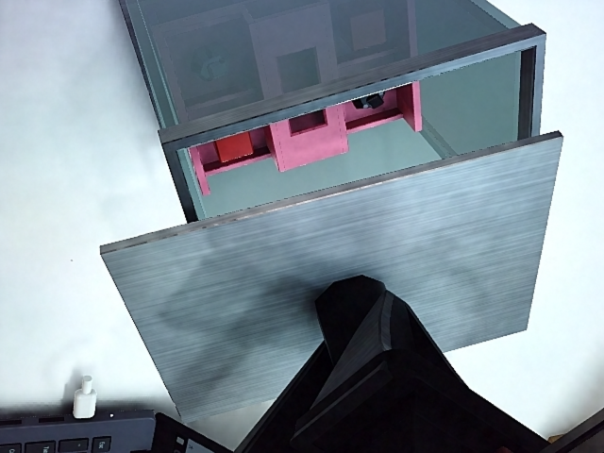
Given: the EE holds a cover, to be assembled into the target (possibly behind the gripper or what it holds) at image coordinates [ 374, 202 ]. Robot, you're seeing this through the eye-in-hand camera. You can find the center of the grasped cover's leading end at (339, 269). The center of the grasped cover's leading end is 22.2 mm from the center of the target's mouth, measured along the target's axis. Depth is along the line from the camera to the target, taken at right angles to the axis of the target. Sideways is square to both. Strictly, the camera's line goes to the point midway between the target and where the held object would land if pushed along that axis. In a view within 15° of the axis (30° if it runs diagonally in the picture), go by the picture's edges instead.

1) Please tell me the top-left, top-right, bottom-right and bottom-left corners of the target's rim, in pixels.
(178, 150), (535, 48), (523, 242), (235, 336)

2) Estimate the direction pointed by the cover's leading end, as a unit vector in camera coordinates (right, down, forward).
[-0.23, -0.70, 0.68]

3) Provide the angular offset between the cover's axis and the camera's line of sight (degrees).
51°

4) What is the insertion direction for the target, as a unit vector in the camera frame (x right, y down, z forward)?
[-0.29, -0.58, 0.76]

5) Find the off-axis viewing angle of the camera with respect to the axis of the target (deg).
41°

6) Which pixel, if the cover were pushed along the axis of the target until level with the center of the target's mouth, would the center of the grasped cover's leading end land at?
(316, 225)

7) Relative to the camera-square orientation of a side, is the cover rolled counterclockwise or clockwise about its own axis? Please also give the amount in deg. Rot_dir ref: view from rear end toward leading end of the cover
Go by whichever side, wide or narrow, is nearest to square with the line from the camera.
Clockwise, 8°

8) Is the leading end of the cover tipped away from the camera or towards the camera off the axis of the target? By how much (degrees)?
Towards, 6°

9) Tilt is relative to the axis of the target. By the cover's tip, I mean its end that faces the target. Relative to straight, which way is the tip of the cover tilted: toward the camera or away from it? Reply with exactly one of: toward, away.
toward

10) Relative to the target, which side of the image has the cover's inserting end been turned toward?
Right
